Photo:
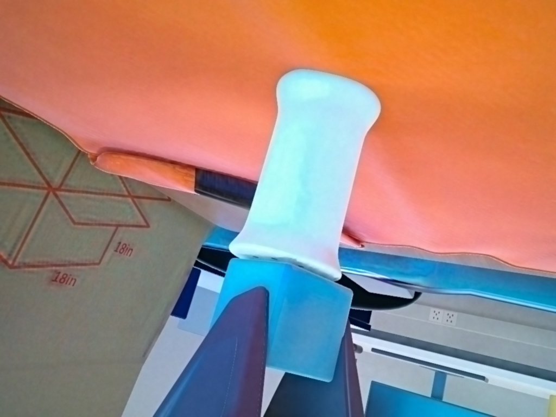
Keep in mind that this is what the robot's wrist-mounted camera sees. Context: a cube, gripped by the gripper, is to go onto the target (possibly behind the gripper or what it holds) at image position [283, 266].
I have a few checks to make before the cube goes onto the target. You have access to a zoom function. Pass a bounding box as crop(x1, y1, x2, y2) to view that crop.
crop(180, 197, 400, 417)
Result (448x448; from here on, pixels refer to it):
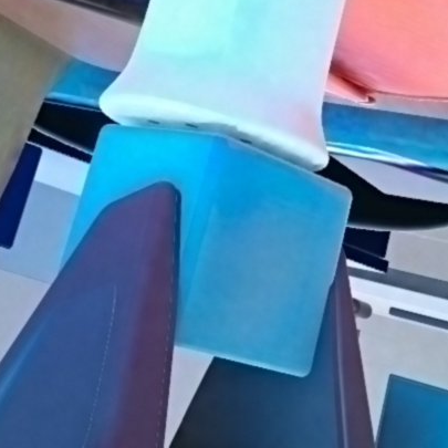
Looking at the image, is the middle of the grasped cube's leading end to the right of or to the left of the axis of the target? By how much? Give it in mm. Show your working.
Leading end at [227, 154], target at [210, 140]
Gap along the axis ≈ 1.1 mm
Pushed straight on, it lands at [229, 146]
Its miss has a component of 19.7 px right
Scale that way ≈ 8.07 px/mm
Offset = 19.7 / 8.07 = 2.4 mm
Answer: Right, 2.4 mm
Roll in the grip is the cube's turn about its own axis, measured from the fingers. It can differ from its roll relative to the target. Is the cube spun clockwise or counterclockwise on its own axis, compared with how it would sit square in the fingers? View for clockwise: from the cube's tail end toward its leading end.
Clockwise
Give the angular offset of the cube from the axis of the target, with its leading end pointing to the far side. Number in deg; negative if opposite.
0
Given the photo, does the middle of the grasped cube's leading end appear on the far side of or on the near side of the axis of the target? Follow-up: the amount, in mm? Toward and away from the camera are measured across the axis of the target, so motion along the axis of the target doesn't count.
Far side, 0.3 mm
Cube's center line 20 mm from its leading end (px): [184, 317]
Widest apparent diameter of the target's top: 236 px
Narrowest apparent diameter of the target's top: 37 px
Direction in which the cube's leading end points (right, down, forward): [0.26, -0.93, 0.26]
